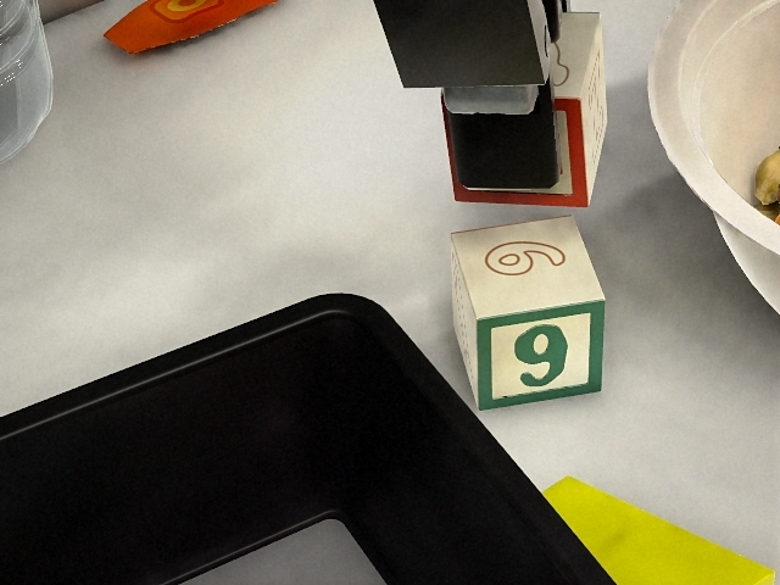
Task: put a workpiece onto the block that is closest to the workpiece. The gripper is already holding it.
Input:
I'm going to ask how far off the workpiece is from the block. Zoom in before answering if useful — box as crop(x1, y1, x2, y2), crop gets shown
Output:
crop(380, 30, 690, 340)
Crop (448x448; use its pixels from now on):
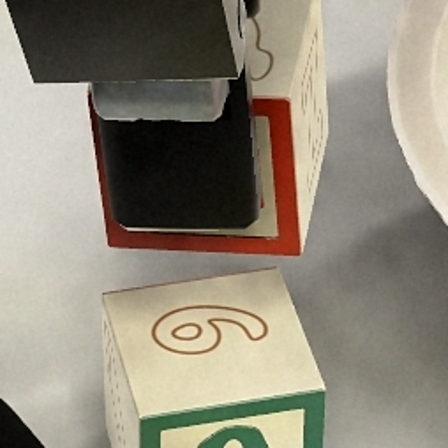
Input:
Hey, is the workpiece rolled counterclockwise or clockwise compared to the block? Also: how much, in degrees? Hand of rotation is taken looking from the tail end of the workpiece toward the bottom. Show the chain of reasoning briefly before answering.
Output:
Across its bottom, its midline runs from [126, 184] to [316, 191]
Matched to the block, that would run from [126, 208] to [314, 168]
So it's rolled about 22° clockwise
Final answer: clockwise, 22°
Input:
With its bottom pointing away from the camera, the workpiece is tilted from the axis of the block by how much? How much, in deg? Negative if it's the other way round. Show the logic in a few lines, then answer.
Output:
If it were straight, the workpiece would be seen about 52° from end-on
It's seen about 51° from end-on
Its tail end leans 52 - 51 = 1° toward the camera, so its bottom points away from the camera
Final answer: +1
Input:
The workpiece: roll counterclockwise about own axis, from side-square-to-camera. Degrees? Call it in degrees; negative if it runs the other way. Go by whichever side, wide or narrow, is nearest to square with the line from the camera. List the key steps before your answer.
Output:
Across its bottom, its midline runs from [126, 184] to [316, 191]
Square to the camera, that would run from [124, 198] to [316, 177]
So it's rolled about 13° clockwise
Final answer: -13
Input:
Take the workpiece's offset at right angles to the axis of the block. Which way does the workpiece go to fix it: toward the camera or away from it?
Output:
Toward the camera, 7.2 mm.
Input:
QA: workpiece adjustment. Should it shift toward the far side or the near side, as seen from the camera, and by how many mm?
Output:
Near side, 7.2 mm
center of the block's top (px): [210, 339]
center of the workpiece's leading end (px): [220, 188]
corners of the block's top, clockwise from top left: [99, 291], [279, 264], [328, 389], [138, 419]
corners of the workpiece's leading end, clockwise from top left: [143, 123], [329, 129], [302, 257], [107, 248]
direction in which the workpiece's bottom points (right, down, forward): [0.13, 0.72, 0.68]
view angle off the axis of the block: 48°
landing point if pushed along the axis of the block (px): [219, 309]
